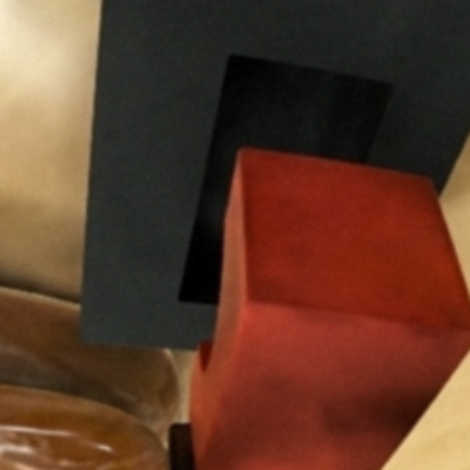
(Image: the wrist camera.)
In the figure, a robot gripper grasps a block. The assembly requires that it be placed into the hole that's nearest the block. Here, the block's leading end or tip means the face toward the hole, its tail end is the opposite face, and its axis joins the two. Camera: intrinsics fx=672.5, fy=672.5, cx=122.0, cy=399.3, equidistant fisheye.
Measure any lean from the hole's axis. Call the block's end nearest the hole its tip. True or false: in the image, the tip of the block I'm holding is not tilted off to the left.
True

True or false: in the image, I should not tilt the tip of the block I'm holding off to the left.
False

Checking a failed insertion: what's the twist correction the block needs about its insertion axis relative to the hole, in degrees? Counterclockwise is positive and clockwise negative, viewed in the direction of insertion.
-3°

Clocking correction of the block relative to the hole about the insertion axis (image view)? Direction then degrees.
CW 3 deg

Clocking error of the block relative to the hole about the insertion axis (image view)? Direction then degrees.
CCW 3 deg

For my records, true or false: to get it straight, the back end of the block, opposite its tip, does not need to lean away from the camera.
True

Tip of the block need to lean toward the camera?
No

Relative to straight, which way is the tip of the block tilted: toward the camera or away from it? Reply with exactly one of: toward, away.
toward

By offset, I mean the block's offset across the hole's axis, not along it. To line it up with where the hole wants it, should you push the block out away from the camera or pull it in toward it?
Pull in
